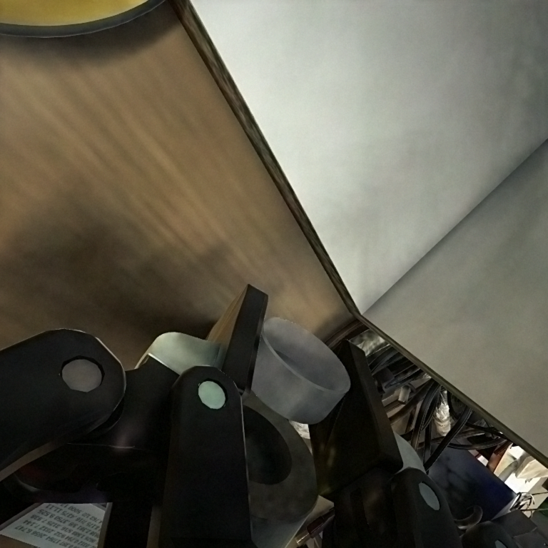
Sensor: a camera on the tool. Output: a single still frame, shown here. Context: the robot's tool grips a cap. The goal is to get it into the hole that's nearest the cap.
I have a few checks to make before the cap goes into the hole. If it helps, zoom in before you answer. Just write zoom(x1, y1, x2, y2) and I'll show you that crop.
zoom(90, 300, 320, 530)
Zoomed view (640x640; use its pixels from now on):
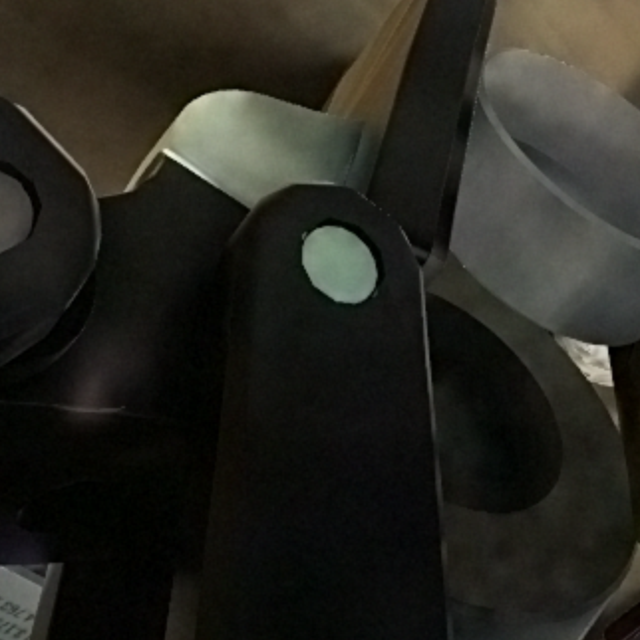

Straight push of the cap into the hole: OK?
Not yet. Swing the cap's back end 3.8° left and 6.3° away from the camera, pivoting on its leading end. Then guide it straight in.

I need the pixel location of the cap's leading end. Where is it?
(535, 231)

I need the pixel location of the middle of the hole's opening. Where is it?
(438, 382)

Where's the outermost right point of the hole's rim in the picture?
(559, 475)

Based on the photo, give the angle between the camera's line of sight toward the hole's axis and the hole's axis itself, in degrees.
57.6°

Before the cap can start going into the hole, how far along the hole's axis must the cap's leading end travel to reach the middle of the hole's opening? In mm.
19 mm

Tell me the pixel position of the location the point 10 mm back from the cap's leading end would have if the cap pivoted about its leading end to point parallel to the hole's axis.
(590, 147)

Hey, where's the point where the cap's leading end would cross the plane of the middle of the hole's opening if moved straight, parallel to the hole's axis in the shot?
(439, 380)
